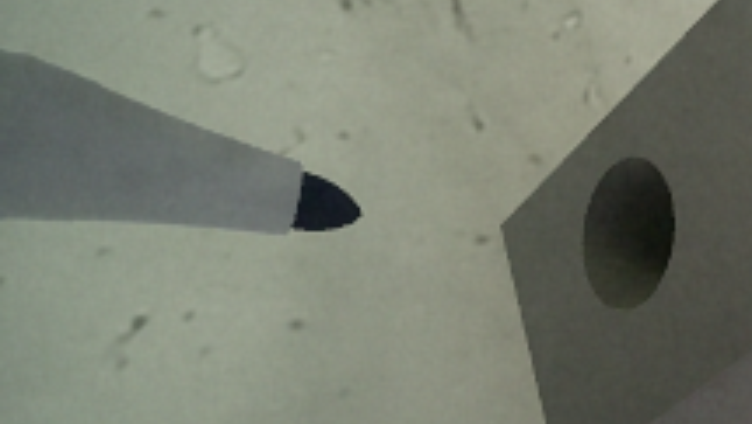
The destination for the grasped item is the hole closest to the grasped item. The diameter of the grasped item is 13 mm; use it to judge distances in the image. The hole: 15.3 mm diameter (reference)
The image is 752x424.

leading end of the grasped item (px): (363, 214)
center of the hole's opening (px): (626, 234)
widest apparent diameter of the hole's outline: 155 px
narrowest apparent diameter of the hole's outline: 91 px
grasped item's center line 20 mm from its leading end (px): (62, 147)
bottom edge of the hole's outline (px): (616, 310)
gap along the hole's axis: 27 mm
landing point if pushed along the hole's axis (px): (636, 252)
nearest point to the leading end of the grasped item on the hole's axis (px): (355, 192)

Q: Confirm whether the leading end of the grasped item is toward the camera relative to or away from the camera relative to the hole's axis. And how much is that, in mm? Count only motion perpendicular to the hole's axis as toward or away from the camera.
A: toward, 2 mm

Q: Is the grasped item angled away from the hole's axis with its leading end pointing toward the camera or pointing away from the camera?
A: toward

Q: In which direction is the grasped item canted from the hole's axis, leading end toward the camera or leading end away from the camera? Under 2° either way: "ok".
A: toward

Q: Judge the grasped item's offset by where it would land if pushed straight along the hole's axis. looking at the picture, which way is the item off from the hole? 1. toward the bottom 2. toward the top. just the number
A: 1

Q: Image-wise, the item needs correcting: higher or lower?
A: Higher

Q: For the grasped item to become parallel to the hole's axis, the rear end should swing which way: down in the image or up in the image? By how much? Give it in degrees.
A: down, 5°

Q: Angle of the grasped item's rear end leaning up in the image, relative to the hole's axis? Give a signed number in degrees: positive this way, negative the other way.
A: 5
